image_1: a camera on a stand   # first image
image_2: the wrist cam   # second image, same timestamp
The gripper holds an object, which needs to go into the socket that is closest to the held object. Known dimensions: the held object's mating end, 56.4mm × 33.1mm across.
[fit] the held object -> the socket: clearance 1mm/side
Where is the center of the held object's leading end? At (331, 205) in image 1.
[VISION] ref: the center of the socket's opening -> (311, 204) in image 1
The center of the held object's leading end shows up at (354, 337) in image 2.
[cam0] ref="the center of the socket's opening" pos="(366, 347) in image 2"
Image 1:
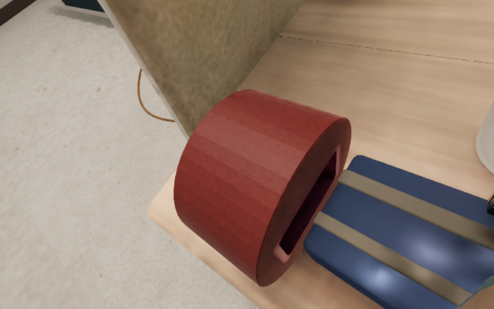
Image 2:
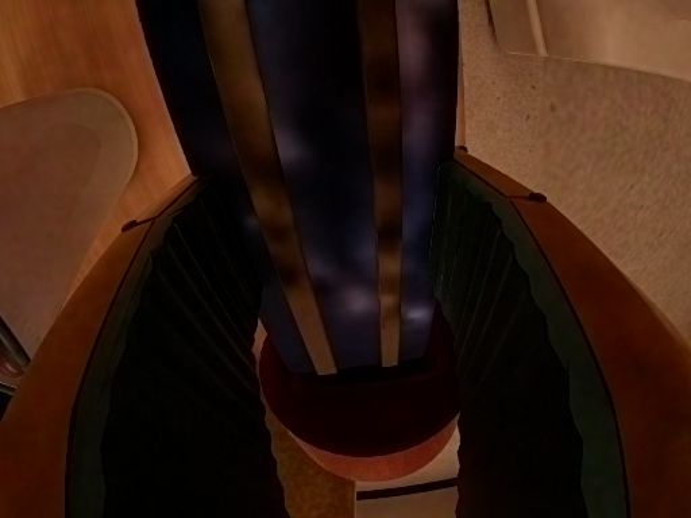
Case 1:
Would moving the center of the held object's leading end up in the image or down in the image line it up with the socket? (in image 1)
down

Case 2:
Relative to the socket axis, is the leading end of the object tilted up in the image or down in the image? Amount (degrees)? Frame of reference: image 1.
0 degrees

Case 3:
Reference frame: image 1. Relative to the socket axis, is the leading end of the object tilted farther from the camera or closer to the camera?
farther

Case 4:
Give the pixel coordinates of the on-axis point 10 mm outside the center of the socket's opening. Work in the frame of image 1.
(328, 213)

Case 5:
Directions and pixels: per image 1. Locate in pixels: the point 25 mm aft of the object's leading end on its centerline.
(380, 230)

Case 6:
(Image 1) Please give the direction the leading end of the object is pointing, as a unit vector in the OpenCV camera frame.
[-0.74, -0.36, 0.57]

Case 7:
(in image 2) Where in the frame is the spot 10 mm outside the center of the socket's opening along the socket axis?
(364, 334)

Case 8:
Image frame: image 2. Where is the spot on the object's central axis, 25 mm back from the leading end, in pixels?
(348, 301)

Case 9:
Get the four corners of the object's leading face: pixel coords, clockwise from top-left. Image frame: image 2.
(291, 314), (411, 298), (427, 361), (289, 378)

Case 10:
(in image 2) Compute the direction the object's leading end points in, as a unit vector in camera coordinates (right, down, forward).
[0.11, 0.71, 0.70]

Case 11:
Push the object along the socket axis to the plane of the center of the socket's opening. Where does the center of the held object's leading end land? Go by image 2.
(356, 349)

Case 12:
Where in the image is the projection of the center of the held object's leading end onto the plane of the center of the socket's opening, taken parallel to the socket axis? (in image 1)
(315, 197)

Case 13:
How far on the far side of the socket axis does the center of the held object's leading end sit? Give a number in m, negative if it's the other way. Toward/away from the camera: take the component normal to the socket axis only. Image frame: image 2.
-0.0002
